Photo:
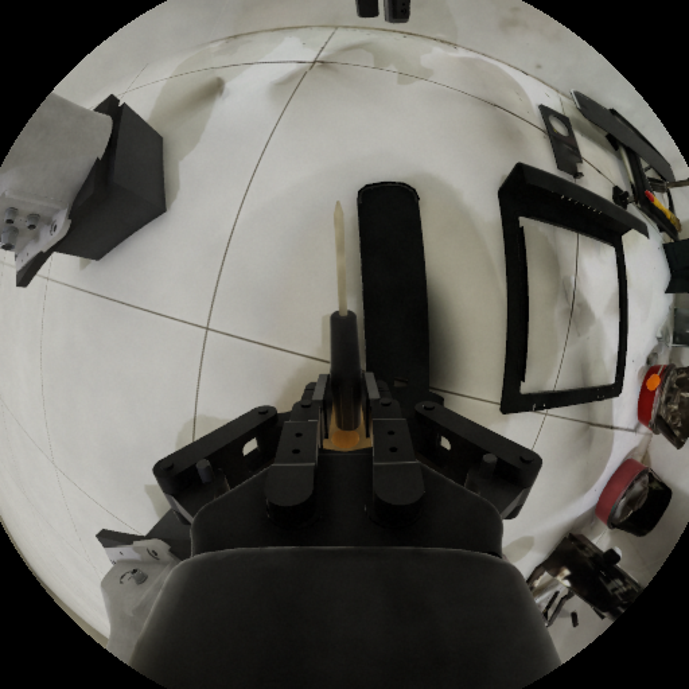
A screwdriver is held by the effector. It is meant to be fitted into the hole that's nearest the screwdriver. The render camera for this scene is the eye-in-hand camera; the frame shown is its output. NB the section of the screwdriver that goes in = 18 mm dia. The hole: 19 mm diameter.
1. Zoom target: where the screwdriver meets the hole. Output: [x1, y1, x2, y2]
[260, 330, 400, 470]
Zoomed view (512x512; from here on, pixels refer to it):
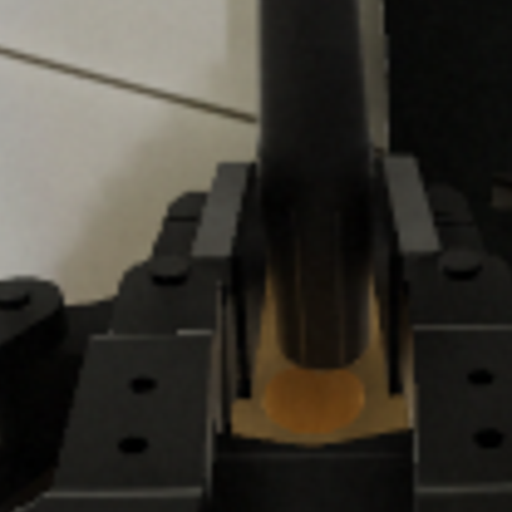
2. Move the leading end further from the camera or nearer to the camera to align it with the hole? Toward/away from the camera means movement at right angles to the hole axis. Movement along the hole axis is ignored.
Nearer
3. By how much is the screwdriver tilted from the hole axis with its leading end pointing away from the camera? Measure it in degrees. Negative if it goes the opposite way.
7.6
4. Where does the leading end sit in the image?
(323, 343)
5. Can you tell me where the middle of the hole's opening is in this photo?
(313, 397)
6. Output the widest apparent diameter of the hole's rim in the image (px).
101 px
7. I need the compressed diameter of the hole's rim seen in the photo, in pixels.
72 px
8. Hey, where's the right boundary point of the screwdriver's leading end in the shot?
(367, 340)
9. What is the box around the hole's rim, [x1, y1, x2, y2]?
[263, 361, 363, 434]
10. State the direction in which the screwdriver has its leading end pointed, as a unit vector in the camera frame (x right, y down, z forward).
[0.04, 0.83, 0.55]
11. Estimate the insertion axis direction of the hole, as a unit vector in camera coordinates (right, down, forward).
[0.04, 0.90, 0.44]
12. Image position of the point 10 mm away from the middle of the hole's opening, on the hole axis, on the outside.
(311, 358)
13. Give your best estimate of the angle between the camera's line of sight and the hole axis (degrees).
43.9°
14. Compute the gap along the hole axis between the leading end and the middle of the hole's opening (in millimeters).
8 mm
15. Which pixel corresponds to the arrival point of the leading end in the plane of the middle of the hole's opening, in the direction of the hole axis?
(324, 372)
